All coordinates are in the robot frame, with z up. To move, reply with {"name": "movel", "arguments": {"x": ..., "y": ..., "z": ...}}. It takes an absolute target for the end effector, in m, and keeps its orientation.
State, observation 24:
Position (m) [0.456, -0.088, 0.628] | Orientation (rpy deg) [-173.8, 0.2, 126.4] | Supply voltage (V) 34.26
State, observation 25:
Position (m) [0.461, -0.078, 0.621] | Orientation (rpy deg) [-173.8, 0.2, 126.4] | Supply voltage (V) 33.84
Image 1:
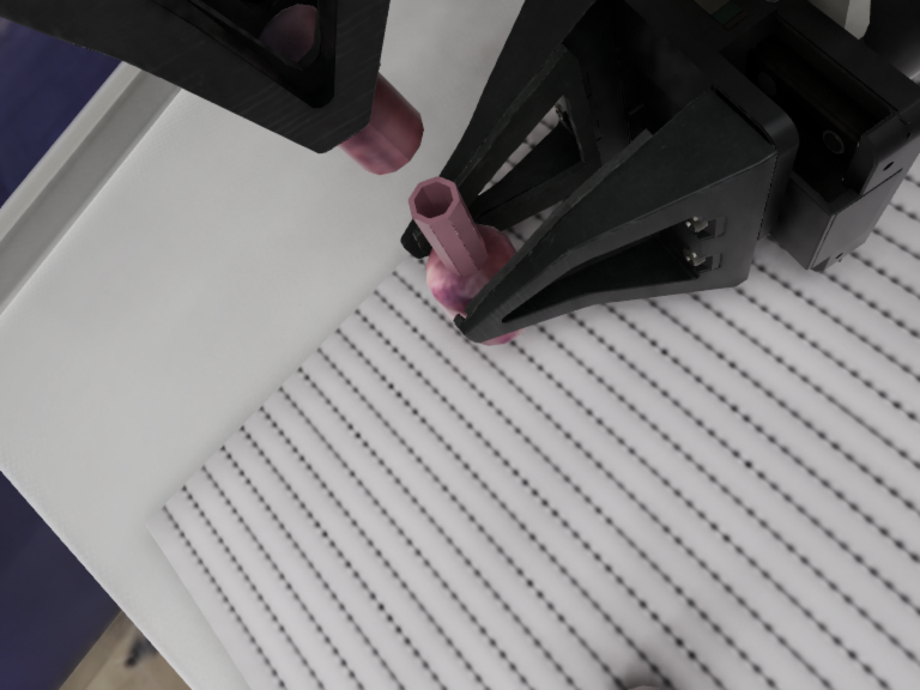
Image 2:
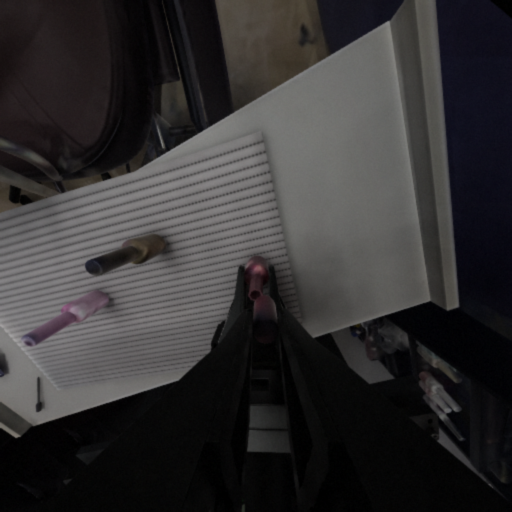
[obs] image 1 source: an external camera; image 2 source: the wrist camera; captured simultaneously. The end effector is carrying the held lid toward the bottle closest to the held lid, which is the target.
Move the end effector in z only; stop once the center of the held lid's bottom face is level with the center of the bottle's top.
{"name": "movel", "arguments": {"x": 0.461, "y": -0.078, "z": 0.606}}

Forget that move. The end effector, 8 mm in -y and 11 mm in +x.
{"name": "movel", "arguments": {"x": 0.472, "y": -0.086, "z": 0.621}}

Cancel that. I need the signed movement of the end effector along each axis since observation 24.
[0.005, 0.010, -0.007]
